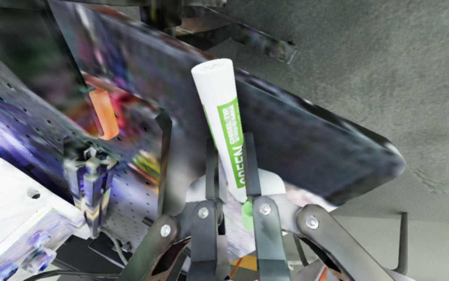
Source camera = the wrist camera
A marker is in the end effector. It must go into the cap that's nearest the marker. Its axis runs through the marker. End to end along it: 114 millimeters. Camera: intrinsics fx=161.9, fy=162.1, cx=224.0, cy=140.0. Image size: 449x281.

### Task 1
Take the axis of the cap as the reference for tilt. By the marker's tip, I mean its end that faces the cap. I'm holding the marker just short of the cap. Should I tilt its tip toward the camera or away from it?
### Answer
Toward the camera.

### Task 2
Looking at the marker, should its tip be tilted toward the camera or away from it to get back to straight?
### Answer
toward

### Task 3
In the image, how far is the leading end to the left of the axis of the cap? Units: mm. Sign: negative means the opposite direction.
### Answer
7

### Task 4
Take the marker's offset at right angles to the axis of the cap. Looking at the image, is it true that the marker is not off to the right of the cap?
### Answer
Yes

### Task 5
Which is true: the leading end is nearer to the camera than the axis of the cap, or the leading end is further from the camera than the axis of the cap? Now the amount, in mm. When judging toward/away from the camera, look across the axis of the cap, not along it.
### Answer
0 mm

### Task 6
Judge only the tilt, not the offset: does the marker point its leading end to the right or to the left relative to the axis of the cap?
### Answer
Right

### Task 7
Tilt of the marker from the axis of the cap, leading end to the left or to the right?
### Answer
Right
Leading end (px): (242, 202)
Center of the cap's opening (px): (250, 209)
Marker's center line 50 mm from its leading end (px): (233, 163)
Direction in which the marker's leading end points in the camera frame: [0.20, 0.76, 0.61]
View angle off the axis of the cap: 30°
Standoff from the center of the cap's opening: 10 mm
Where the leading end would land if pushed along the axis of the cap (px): (243, 208)
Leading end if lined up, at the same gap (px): (250, 202)
